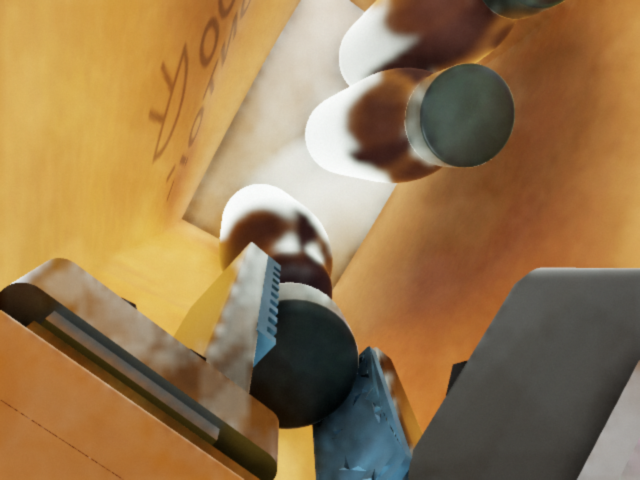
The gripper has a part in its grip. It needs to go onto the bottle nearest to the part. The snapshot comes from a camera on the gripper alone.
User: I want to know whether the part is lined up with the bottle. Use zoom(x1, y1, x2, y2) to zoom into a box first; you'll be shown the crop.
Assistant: zoom(230, 240, 430, 440)
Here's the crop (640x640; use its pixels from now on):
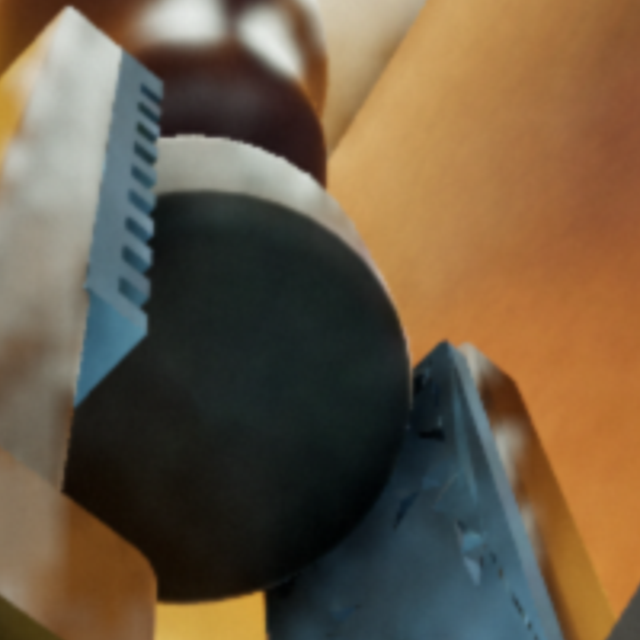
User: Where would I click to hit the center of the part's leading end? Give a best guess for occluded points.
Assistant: (183,323)
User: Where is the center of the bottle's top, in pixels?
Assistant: (207,187)
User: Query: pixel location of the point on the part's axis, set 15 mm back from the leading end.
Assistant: (196,410)
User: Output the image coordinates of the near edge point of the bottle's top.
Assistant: (170,87)
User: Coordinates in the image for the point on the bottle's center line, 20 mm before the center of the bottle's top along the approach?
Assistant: (238,257)
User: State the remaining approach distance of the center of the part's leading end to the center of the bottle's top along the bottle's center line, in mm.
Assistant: 27 mm
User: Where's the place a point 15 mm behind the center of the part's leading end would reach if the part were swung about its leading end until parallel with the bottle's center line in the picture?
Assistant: (208,405)
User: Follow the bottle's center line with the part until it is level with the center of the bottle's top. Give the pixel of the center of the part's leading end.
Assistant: (150,217)
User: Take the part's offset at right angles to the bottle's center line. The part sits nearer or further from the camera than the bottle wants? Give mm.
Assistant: Further, 1 mm.
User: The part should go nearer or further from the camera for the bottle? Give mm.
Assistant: Nearer, 1 mm.
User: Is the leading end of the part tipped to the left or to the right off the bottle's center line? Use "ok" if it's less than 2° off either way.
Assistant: Right
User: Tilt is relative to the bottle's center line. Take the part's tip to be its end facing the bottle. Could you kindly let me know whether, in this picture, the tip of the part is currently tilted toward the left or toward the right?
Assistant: The tip is tilted toward the right.
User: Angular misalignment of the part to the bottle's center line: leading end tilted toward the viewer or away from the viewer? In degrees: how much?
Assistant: 0°
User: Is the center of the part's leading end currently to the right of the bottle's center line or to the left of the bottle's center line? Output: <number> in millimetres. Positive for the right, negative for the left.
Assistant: -6
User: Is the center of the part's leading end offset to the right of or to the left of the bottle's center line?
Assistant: Left
